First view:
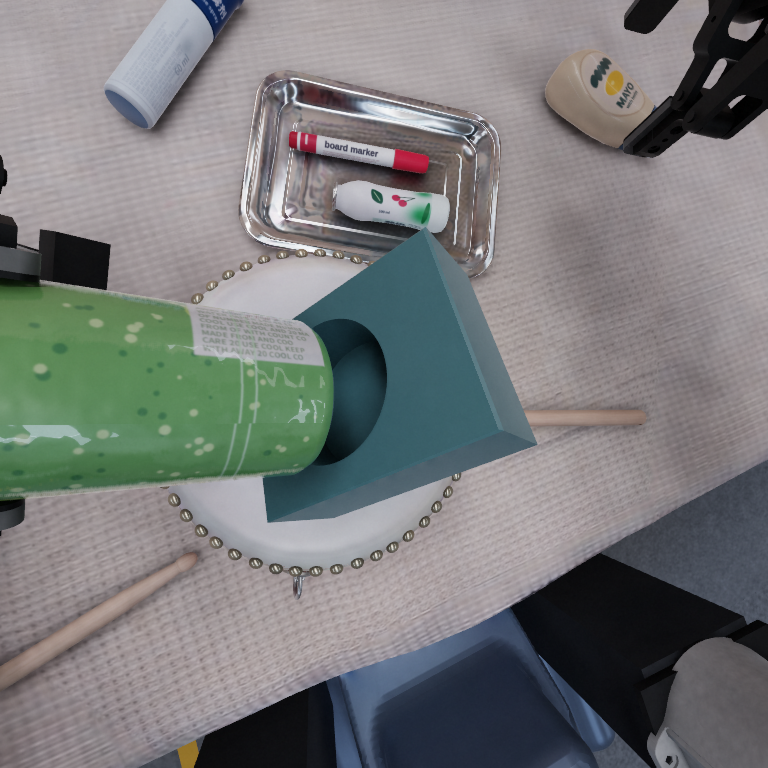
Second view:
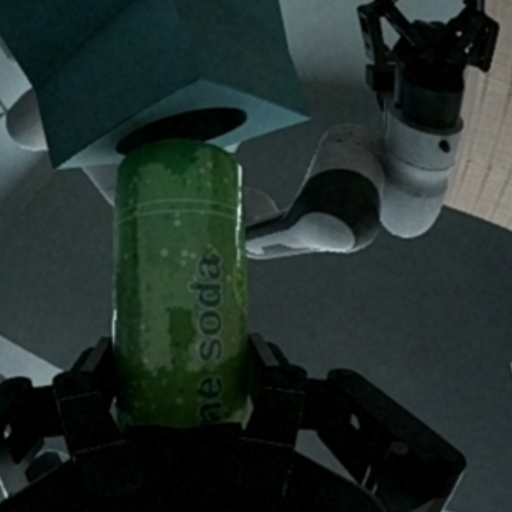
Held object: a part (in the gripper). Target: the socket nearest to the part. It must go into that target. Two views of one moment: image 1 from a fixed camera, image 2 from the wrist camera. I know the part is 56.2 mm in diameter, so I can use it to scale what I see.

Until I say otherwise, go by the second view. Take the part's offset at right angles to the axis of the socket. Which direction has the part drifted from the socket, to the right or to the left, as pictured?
It has drifted to the left.
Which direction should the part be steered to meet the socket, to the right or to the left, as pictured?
It should be steered to the right.
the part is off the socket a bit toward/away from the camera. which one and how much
away, 3.5 mm
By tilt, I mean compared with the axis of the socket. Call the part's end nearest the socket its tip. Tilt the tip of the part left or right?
Left
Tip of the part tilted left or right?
Right
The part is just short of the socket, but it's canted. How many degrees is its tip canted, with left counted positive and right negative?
-13°
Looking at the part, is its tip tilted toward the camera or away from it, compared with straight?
away
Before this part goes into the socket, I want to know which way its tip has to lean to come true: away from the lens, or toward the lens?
Toward the lens
